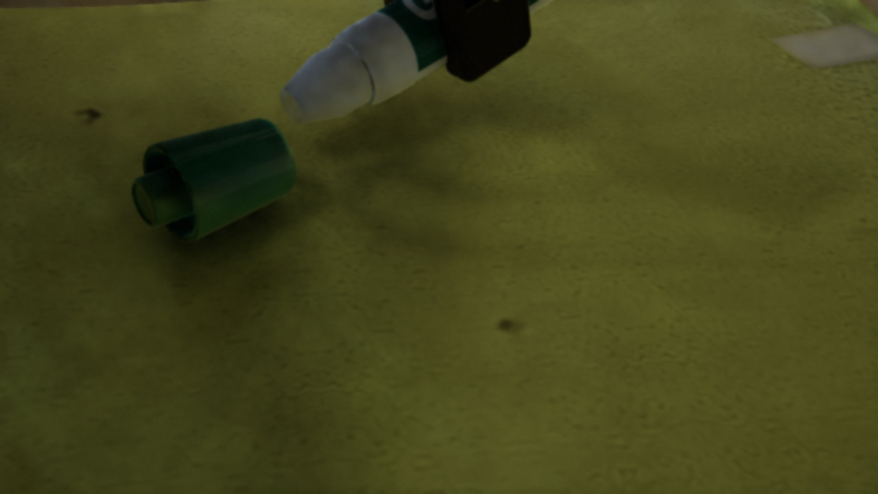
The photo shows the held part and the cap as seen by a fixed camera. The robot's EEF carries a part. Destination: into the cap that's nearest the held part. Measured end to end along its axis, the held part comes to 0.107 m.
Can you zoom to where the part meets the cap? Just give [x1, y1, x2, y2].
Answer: [170, 0, 480, 310]
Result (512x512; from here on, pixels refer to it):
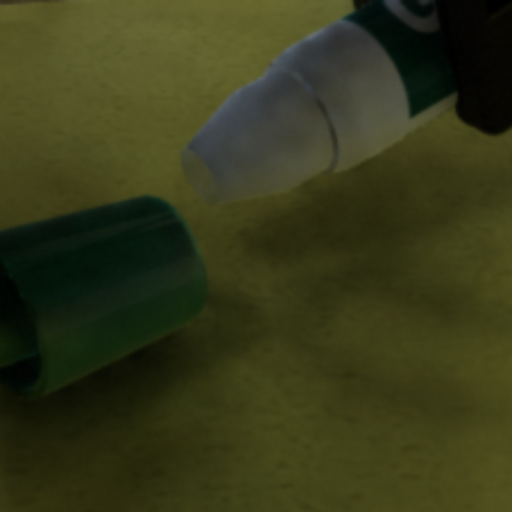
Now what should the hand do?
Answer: Swing the part's tail end 10° down in the image and 8° away from the camera, pivoting on its leading end. Move the part 8 mm down in the image and 7 mm towards the camera. Then slide it straight in.
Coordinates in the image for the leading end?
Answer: (199, 177)
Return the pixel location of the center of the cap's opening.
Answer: (169, 258)
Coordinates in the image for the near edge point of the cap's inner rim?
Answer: (198, 249)
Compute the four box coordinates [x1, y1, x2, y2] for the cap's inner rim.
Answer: [134, 199, 205, 315]
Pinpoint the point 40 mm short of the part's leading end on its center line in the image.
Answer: (432, 44)
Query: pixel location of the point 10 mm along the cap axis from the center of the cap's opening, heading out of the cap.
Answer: (236, 233)
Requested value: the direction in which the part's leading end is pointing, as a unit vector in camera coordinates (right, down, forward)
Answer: [-0.74, 0.52, -0.43]
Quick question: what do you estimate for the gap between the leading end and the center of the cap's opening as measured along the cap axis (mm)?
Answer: 12 mm
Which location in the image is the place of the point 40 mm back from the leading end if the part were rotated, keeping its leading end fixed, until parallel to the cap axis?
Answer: (429, 100)
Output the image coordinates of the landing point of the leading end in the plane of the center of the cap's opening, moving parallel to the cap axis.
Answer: (120, 203)
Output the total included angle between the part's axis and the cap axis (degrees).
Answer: 13°
